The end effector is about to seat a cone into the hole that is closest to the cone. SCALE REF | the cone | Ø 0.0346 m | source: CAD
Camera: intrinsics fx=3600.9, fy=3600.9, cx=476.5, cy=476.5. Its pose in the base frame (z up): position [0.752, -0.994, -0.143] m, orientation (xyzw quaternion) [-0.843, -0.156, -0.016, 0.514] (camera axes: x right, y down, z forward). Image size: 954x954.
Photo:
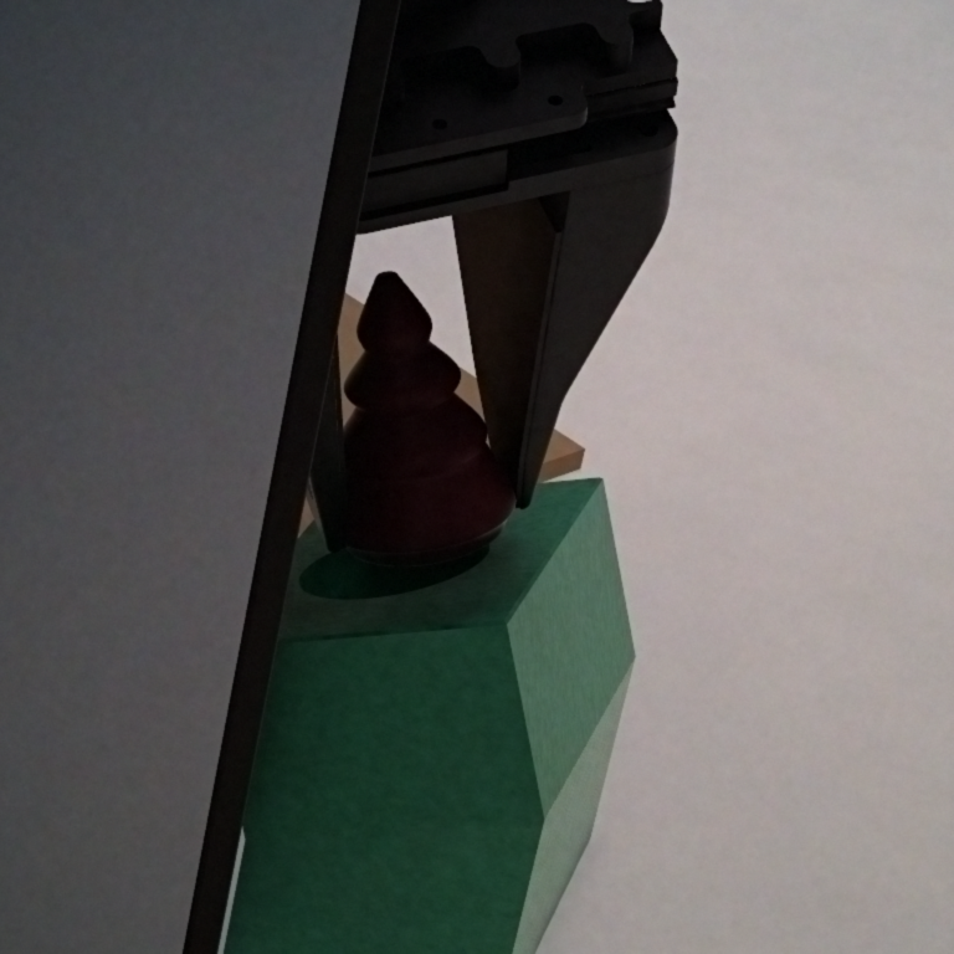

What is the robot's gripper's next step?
Swing the cone's tail end 3° left and 4° away from the camera, pivoting on its leading end. Move the cone 6.5 mm left and 2.5 mm away from the camera. Then slide it straight in.
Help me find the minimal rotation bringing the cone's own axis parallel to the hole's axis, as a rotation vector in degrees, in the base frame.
[-3, -4, -1]
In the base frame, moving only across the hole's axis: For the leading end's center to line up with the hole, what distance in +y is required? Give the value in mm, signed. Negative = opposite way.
+0.1
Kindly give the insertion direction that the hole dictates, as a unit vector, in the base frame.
[0.40, -0.10, -0.91]
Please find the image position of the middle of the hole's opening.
(394, 563)
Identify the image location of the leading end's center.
(425, 540)
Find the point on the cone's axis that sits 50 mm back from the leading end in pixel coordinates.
(387, 281)
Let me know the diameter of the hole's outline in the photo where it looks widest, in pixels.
195 px
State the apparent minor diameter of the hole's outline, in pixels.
60 px
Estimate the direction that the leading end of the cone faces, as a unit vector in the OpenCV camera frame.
[0.13, 0.92, 0.36]
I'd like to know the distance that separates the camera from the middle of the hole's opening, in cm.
66.0 cm
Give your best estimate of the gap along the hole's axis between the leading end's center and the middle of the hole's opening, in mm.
4.0 mm
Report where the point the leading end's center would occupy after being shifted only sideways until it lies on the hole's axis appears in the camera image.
(390, 543)
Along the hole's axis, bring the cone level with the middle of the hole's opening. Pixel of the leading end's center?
(430, 560)
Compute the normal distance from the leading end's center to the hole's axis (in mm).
7.0 mm
